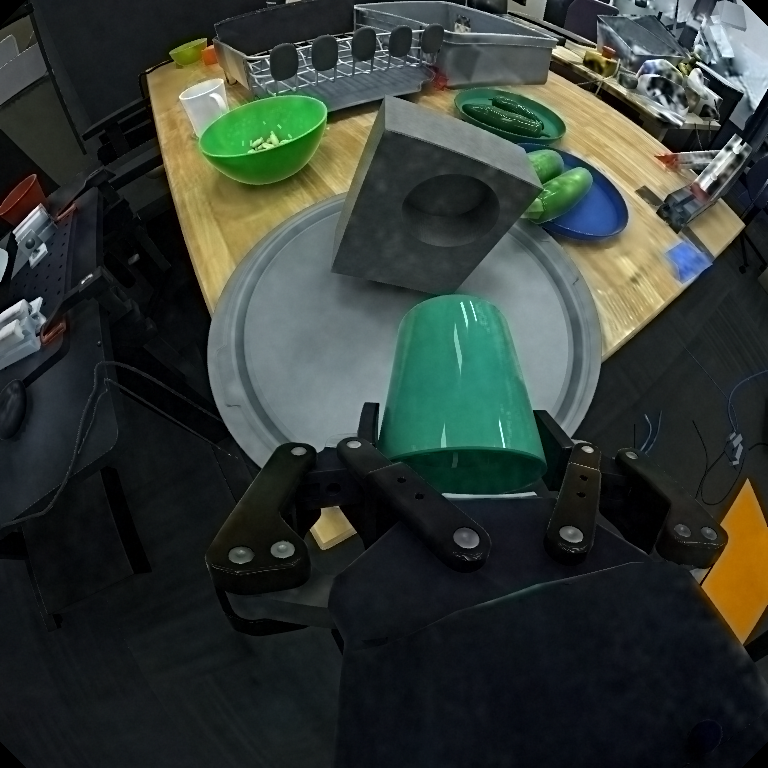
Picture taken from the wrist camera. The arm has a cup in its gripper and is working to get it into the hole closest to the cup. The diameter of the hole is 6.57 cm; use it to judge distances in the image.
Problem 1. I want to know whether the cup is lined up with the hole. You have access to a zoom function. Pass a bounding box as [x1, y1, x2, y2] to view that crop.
[230, 120, 660, 550]
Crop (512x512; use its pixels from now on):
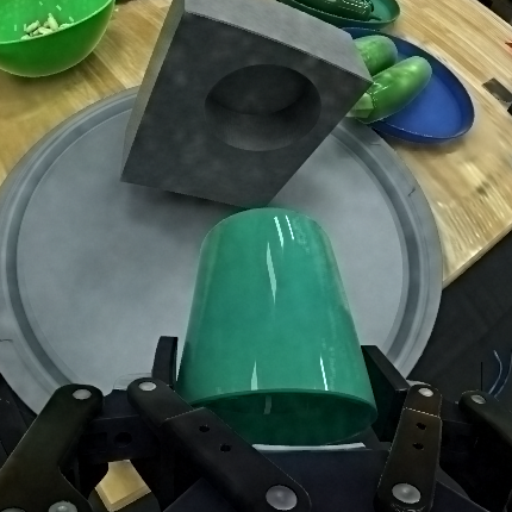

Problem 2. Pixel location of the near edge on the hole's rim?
(255, 64)

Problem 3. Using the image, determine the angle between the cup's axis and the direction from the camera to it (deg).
51 deg

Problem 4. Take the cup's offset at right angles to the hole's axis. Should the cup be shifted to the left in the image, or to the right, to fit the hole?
It should be shifted to the right.

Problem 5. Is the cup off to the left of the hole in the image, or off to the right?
It's off to the left.

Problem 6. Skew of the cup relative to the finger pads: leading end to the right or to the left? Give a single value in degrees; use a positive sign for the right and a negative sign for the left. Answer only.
1

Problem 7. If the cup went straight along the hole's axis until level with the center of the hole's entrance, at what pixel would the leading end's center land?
(251, 116)

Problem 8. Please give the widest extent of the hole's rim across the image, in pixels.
118 px

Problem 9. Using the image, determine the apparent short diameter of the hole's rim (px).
86 px

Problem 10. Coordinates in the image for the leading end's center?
(266, 247)

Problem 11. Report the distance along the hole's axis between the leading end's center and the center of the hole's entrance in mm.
87 mm

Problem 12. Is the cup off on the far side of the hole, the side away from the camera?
Yes

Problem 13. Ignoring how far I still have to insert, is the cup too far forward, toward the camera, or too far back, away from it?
It's too far back.

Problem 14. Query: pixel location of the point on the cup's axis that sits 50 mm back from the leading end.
(271, 349)

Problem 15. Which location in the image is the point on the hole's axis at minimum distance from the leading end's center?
(282, 242)

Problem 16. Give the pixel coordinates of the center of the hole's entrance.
(263, 111)

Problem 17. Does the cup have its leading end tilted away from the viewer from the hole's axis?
yes

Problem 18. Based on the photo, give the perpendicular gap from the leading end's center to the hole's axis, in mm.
8 mm
